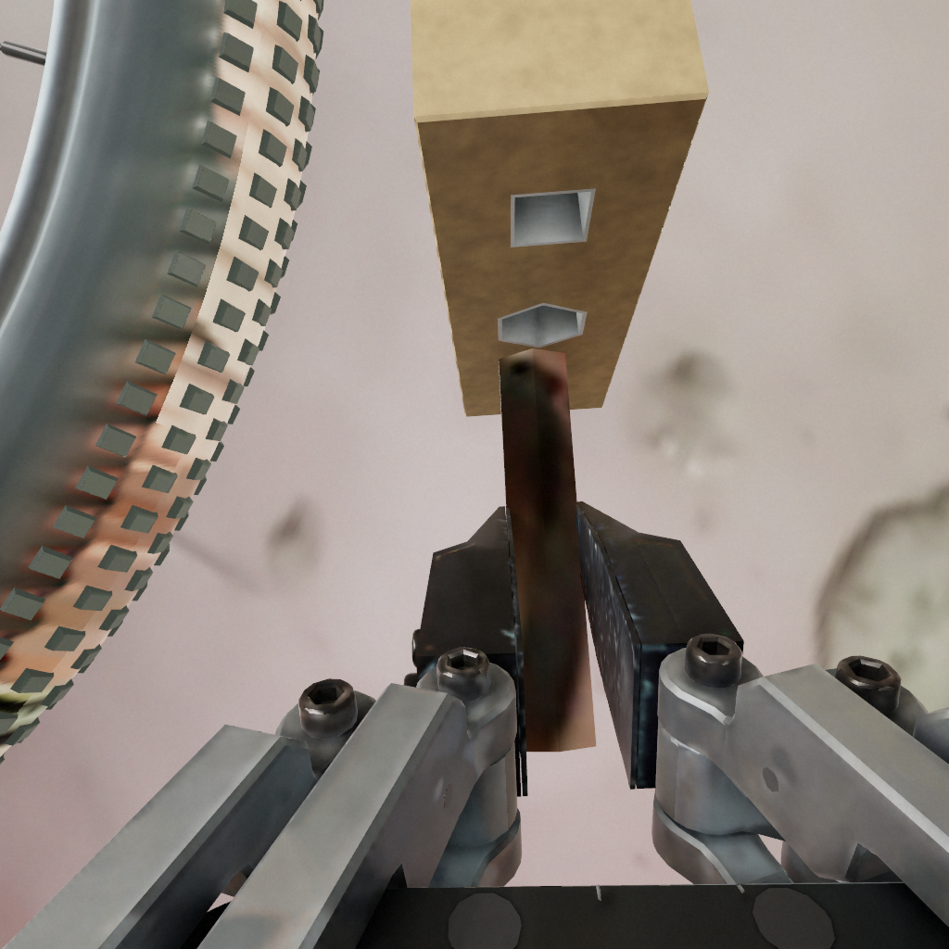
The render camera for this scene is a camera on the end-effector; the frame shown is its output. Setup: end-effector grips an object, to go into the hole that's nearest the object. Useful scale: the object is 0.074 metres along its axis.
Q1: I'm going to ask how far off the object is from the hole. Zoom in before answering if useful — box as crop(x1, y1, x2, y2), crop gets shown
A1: crop(350, 280, 700, 630)
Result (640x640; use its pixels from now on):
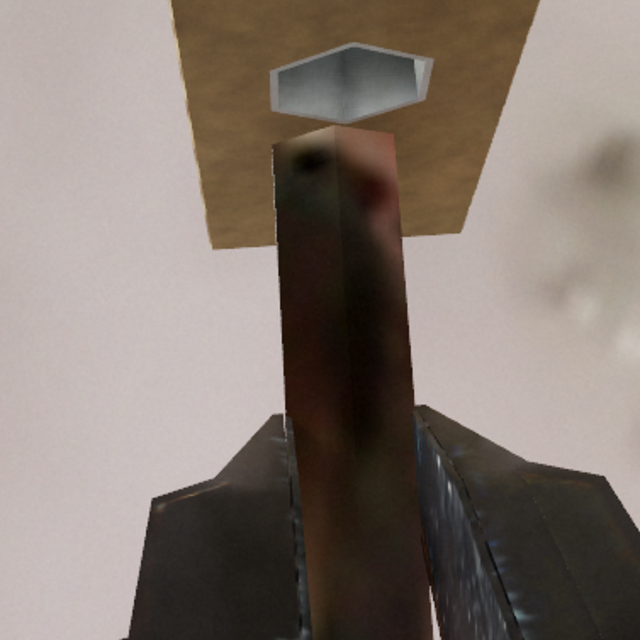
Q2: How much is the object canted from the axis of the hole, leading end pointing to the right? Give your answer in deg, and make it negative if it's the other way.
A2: -1
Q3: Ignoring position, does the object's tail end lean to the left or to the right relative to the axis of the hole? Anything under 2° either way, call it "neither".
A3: neither
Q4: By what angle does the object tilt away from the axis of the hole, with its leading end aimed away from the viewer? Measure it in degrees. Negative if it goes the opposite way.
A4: -2
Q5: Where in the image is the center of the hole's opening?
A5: [349, 85]
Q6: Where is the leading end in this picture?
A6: [331, 152]
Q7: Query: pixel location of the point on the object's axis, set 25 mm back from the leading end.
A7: [353, 365]
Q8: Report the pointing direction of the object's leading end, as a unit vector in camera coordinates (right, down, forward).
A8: [-0.07, -0.96, 0.26]
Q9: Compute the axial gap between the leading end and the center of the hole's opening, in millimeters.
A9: 8.0 mm
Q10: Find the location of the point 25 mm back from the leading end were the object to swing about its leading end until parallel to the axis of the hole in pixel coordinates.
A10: [349, 363]
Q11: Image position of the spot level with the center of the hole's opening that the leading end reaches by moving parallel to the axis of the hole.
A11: [326, 89]
